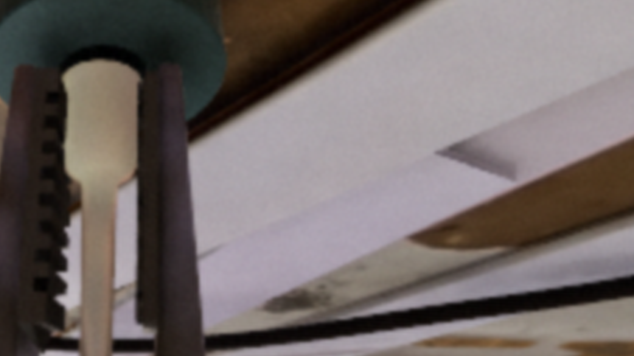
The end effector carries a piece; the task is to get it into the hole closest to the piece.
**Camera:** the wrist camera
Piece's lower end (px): (101, 82)
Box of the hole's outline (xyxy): [59, 44, 147, 101]
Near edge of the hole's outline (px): (104, 44)
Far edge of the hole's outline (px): (102, 102)
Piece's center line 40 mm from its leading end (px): (96, 305)
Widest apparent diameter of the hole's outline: 89 px
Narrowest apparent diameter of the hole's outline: 57 px
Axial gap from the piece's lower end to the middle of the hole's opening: 1.9 mm
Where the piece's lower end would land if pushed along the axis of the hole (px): (101, 74)

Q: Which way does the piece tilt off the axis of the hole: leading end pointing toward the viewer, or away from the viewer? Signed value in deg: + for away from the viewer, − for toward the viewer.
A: -7.3

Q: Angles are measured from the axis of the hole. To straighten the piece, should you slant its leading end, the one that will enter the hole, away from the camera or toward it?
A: away

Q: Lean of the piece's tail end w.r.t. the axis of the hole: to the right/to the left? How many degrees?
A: Right, 0.6°

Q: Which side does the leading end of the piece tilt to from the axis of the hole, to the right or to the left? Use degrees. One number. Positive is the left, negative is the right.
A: 0.6
